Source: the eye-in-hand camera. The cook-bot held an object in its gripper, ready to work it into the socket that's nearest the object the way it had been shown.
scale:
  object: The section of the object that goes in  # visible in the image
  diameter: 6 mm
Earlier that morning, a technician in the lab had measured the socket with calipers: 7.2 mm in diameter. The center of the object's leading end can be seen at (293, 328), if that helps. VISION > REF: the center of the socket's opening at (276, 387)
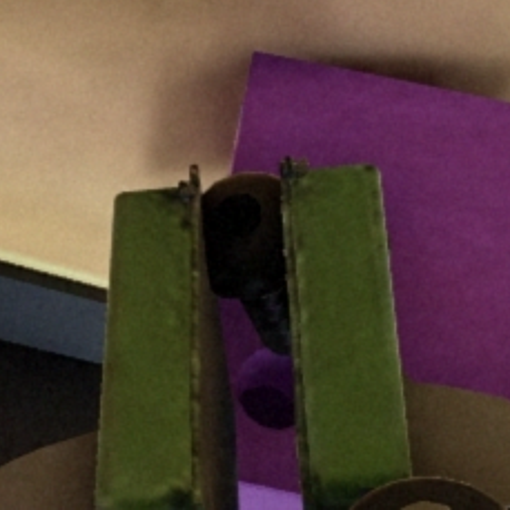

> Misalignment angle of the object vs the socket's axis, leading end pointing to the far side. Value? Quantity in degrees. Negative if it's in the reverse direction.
-1
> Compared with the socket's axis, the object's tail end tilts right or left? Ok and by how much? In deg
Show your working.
Leading end at (293, 328)
10 mm back along its center line: (265, 272)
If it were straight, that would be at (306, 288)
The difference has a component of 43.6 px left
At about 12.33 px/mm, that's 43.6 / 12.33 = 3.5 mm
Its tail end leans asin(3.5 / 10) = 20° that way, so its leading end points right
=> Left, 20°
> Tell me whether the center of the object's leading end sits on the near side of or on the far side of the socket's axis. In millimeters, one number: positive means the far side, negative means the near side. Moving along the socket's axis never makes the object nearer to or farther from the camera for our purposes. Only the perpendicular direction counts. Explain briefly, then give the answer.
Leading end at (293, 328), socket at (276, 387)
Gap along the axis ≈ 8.8 mm
Pushed straight in, it lands at (283, 360)
Its miss has a component of 27.8 px to the far side
Scale that way ≈ 11.27 px/mm
Offset = 27.8 / 11.27 = 2.5 mm
=> +2.5
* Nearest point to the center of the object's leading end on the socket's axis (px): (286, 356)
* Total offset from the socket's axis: 2.5 mm
